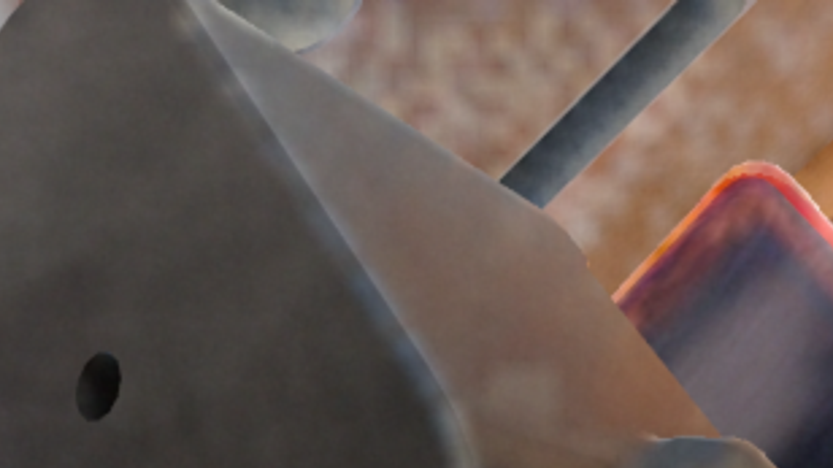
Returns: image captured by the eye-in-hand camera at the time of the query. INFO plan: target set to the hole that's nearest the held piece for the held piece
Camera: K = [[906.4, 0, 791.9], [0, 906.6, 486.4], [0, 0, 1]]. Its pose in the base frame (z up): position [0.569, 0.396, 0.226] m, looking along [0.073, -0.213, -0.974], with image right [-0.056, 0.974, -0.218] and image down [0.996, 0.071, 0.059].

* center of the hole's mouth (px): x=558, y=159

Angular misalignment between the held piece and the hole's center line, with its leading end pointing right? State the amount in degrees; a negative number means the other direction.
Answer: -3

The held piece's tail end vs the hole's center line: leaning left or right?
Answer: right
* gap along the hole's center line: 19 mm

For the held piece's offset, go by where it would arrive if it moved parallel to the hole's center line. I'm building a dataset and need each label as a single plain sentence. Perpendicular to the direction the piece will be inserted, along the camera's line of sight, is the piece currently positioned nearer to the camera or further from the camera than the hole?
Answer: It is positioned further from the camera.

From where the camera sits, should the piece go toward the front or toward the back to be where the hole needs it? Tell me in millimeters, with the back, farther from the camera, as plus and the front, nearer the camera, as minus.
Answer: -16 mm
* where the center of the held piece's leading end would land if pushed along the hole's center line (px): x=548, y=225
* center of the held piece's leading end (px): x=611, y=305
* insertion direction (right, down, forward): [-0.62, -0.78, 0.09]

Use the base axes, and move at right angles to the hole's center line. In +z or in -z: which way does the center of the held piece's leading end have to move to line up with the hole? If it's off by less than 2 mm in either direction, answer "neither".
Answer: +z

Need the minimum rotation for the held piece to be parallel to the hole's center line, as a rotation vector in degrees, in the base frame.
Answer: [-2, 2, -3]

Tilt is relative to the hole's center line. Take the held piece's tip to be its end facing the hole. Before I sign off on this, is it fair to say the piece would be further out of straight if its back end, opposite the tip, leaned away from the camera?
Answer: No

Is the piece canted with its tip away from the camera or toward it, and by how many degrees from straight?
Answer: Tip away from the camera, 3°
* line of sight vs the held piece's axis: 66°

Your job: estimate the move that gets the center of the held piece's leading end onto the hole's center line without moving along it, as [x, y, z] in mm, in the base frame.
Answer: [-8.0, 8.7, 13.8]

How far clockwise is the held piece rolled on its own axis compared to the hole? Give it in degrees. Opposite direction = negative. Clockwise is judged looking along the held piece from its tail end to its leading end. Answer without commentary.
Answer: -1
